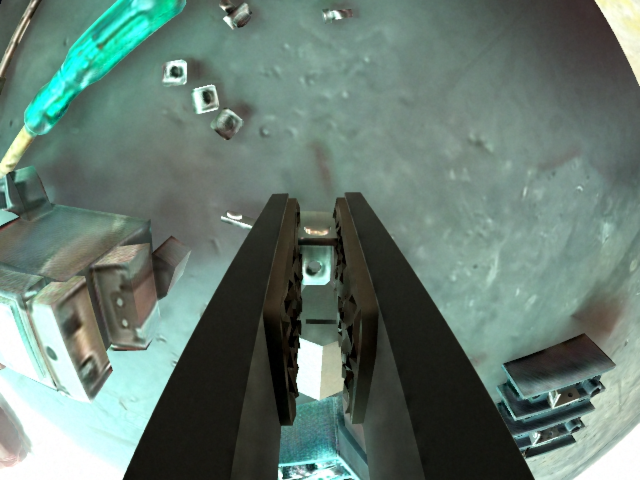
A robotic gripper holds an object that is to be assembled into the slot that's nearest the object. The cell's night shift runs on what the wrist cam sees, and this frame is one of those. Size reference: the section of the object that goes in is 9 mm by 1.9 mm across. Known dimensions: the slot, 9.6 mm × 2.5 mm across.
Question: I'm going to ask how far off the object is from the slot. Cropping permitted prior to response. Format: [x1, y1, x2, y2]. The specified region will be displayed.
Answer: [230, 170, 410, 350]
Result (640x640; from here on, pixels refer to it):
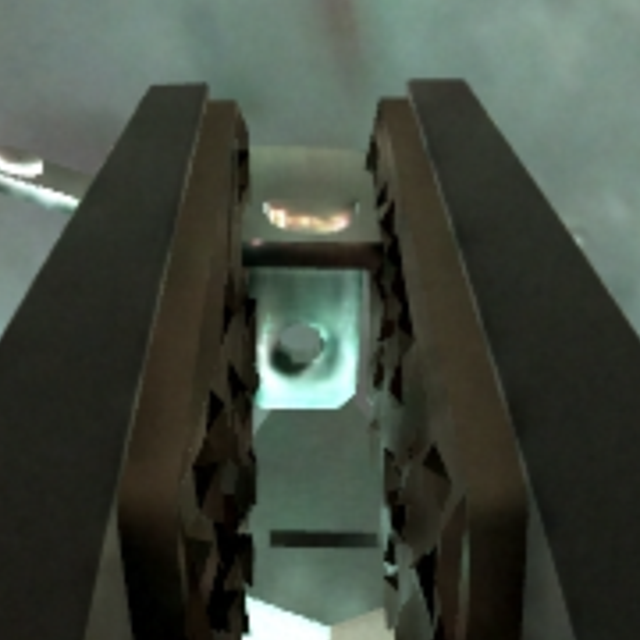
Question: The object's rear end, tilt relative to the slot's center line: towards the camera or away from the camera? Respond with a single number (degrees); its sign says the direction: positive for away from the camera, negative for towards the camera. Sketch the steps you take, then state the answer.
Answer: If it were straight, the object would be seen about 62° from end-on
It's seen about 54° from end-on
Its rear end leans 62 - 54 = 8° towards the camera, so its leading end points away from the camera
Answer: -8
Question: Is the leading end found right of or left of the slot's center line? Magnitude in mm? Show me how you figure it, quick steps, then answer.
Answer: Leading end at (298, 401), slot at (324, 539)
Gap along the axis ≈ 14.0 mm
Pushed straight in, it lands at (293, 540)
Its miss has a component of 30.4 px left
Scale that way ≈ 11.41 px/mm
Offset = 30.4 / 11.41 = 2.7 mm
Answer: Left, 2.7 mm
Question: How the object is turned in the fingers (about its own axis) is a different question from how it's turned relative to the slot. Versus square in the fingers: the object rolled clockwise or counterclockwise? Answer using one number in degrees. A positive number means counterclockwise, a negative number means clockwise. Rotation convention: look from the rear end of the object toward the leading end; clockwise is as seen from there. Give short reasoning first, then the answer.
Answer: Across its leading end, its midline runs from (243, 400) to (353, 401)
Square in the fingers, that would run from (243, 400) to (353, 402)
So it's rolled about 1° counterclockwise
Answer: 1
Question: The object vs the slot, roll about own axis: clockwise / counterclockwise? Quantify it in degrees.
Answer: Counterclockwise, 1 degree
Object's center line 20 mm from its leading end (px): (306, 178)
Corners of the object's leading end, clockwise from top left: (244, 393), (353, 395), (354, 408), (243, 407)
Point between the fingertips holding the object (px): (310, 259)
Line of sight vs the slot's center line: 55 degrees
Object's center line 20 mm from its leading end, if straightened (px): (308, 165)
